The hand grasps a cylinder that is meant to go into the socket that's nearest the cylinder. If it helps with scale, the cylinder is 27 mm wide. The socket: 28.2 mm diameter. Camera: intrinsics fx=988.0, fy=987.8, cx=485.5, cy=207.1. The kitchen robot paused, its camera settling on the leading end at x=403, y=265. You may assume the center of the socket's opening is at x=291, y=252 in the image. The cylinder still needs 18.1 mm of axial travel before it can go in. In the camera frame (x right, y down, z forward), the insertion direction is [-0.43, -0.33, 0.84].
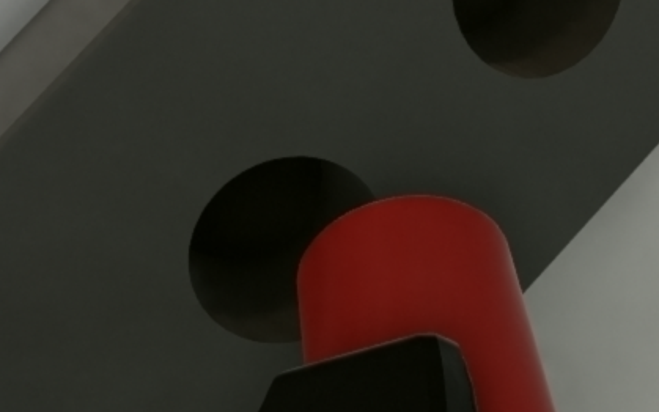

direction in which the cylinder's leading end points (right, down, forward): [-0.20, -0.71, 0.67]
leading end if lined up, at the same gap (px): x=330, y=306

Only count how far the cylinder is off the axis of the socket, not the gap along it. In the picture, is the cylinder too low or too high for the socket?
It's too high in the picture.

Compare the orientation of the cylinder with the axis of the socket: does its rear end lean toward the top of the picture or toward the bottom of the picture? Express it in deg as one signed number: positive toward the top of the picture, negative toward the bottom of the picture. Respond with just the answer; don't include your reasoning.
-24

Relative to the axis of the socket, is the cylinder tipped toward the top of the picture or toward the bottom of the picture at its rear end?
down
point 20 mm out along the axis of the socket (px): x=335, y=313
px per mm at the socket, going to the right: 7.1
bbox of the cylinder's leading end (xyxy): [296, 190, 506, 330]
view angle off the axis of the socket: 27°
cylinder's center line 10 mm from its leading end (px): x=415, y=327
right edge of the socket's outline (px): x=386, y=235
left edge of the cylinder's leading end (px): x=296, y=268
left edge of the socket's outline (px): x=188, y=271
